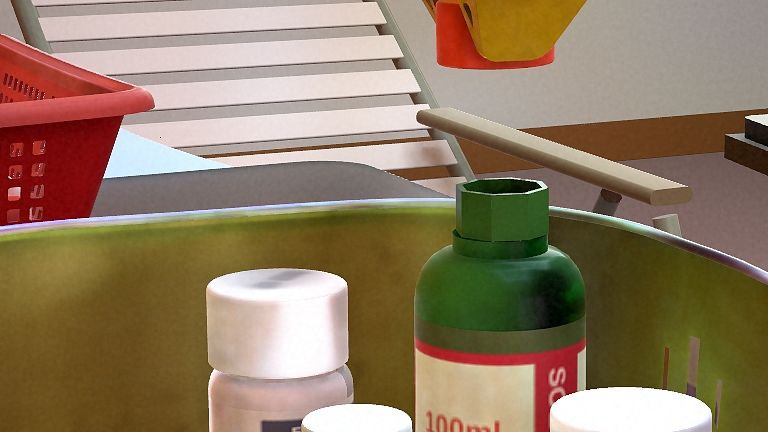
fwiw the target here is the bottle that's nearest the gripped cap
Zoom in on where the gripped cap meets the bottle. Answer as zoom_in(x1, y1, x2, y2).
zoom_in(430, 10, 640, 220)
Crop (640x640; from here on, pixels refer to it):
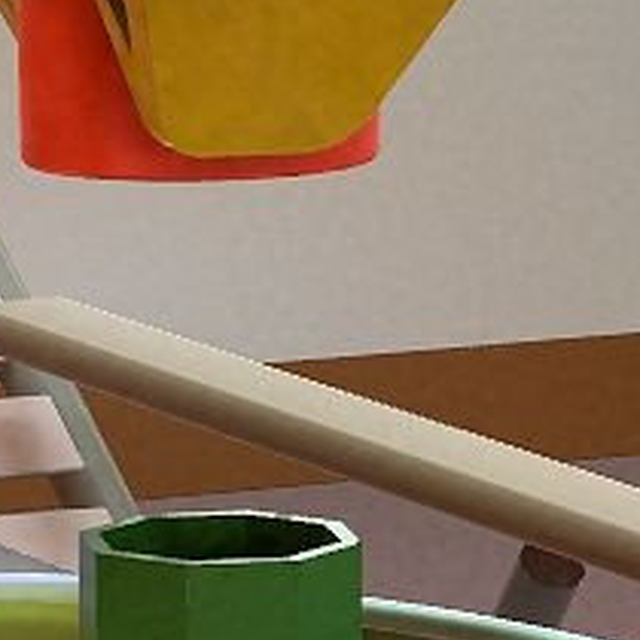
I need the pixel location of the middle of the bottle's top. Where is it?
[219, 536]
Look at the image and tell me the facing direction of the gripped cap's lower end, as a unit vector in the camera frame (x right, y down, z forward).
[0.02, 0.98, 0.19]
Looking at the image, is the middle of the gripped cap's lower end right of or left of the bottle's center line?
left
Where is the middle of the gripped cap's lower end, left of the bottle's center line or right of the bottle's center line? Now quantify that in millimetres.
left, 2 mm
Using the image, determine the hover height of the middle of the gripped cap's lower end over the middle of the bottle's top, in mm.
29 mm
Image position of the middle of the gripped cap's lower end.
[199, 159]
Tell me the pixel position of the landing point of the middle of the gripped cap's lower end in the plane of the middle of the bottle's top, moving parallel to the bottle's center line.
[200, 536]
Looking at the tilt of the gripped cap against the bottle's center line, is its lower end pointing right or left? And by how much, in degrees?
right, 1 degree
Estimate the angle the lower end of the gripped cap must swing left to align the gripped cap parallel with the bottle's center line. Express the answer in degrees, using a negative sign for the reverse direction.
1
